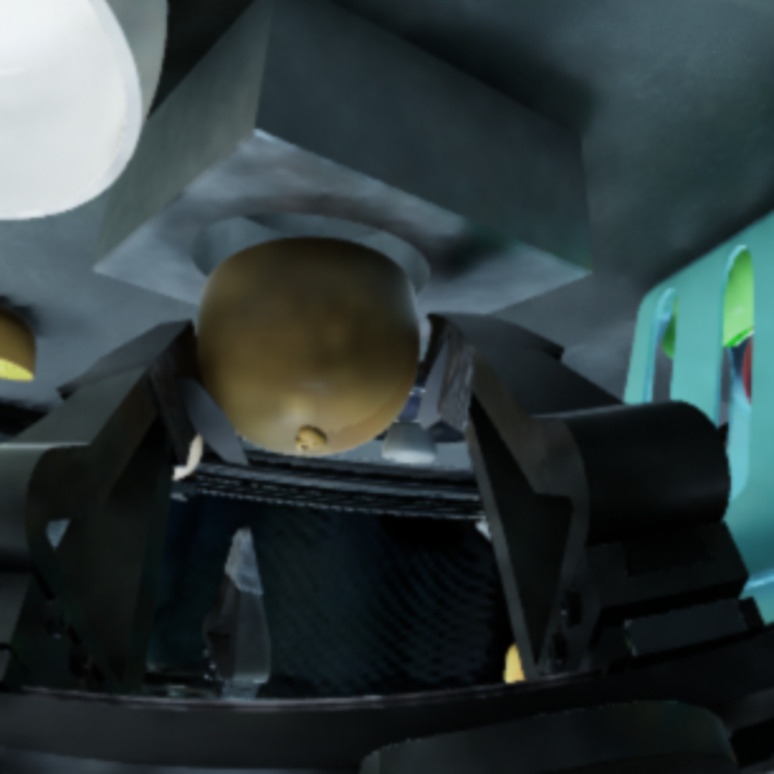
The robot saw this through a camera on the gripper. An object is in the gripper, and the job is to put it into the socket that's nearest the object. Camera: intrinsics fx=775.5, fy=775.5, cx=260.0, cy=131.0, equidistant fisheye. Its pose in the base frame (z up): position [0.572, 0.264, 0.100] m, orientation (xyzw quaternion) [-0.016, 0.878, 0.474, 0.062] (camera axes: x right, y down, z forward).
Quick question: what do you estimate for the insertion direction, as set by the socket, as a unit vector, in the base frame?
[0.00, 0.00, -1.00]
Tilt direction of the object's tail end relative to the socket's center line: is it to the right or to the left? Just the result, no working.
right
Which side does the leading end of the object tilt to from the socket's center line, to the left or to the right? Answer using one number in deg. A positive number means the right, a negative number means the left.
-7
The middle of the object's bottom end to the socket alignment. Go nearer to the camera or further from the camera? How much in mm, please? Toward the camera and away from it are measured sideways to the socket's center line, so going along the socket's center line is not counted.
nearer, 2.8 mm
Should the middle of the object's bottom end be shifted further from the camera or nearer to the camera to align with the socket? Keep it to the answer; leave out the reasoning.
nearer
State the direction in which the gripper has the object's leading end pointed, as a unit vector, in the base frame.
[0.12, 0.29, -0.95]
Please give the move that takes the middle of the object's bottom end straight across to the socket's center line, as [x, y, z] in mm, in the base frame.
[0.4, -2.8, 0.0]
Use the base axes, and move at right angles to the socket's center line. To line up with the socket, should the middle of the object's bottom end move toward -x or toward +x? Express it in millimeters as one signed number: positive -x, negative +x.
-0.4
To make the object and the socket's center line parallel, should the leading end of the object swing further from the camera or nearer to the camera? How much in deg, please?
nearer, 17°
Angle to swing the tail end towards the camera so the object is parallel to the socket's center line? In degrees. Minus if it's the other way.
-17
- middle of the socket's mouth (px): (307, 269)
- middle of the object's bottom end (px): (305, 305)
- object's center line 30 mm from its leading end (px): (310, 428)
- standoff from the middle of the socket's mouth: 7.1 mm
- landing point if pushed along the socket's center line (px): (309, 274)
